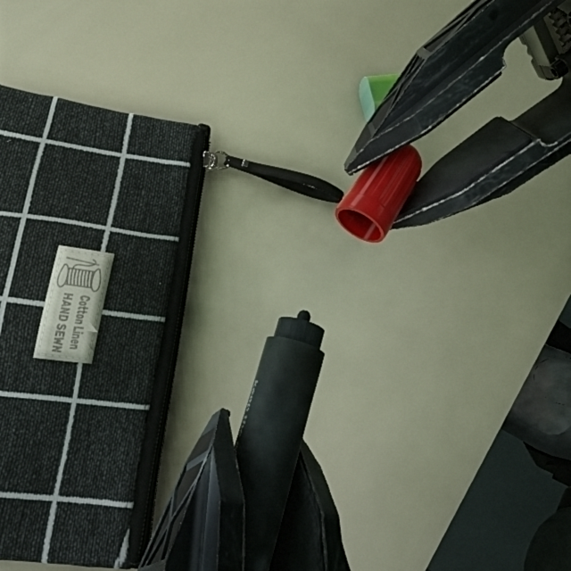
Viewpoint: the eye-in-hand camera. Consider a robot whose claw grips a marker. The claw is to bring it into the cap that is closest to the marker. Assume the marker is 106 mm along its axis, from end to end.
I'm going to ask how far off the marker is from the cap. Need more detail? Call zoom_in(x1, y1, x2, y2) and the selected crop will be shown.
zoom_in(110, 130, 460, 480)
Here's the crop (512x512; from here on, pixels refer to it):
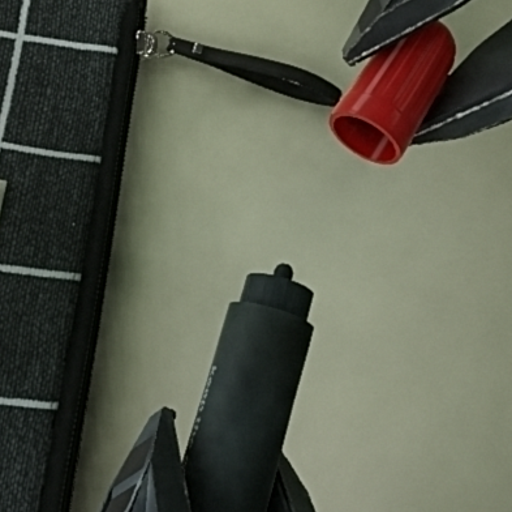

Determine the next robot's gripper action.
Tilt the marker's tail end 16° left and 4° farther from the camera, pivoting on its leading end. Then slide it straight in.

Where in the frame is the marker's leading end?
x=286, y=263

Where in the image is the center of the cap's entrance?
x=364, y=139

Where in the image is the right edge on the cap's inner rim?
x=394, y=157

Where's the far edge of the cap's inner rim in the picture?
x=356, y=151

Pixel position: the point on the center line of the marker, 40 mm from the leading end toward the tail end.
x=234, y=449

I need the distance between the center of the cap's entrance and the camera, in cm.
14.3 cm

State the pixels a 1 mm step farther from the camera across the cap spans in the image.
1.9

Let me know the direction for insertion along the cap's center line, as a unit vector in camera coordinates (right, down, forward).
[0.54, -0.81, 0.23]

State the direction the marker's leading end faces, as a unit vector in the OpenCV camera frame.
[0.28, -0.91, 0.32]

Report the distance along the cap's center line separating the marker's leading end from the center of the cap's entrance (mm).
35.4 mm

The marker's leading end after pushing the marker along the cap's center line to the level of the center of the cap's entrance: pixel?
x=365, y=139

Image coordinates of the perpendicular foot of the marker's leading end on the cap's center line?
x=285, y=263
